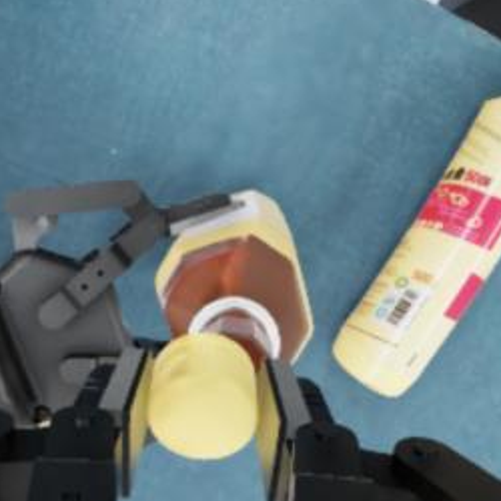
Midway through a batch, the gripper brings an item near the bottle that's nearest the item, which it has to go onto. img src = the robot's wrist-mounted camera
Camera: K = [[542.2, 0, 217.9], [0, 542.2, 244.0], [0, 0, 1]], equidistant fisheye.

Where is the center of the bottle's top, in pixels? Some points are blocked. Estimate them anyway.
[231, 370]
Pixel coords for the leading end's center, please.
[205, 376]
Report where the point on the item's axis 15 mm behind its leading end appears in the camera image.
[204, 410]
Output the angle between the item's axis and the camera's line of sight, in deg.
36°
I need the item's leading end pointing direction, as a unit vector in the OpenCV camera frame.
[0.00, -0.38, 0.92]
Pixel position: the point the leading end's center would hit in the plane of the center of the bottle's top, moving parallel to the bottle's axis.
[206, 370]
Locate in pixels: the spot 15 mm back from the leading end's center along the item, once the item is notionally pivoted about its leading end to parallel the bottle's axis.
[201, 401]
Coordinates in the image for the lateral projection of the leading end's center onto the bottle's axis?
[231, 376]
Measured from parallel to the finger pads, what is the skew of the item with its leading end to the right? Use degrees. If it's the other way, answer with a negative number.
-1
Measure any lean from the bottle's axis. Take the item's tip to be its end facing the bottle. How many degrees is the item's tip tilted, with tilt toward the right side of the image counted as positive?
-4°
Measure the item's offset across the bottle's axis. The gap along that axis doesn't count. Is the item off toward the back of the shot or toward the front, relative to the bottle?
Toward the back
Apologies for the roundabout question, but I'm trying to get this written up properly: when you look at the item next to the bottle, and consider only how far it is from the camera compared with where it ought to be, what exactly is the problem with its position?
It's too far from the camera
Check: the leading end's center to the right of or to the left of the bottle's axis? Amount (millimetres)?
left, 7 mm
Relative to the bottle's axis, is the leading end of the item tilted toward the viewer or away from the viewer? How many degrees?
toward, 10°
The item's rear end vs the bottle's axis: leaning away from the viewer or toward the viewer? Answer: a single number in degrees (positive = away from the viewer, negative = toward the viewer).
10
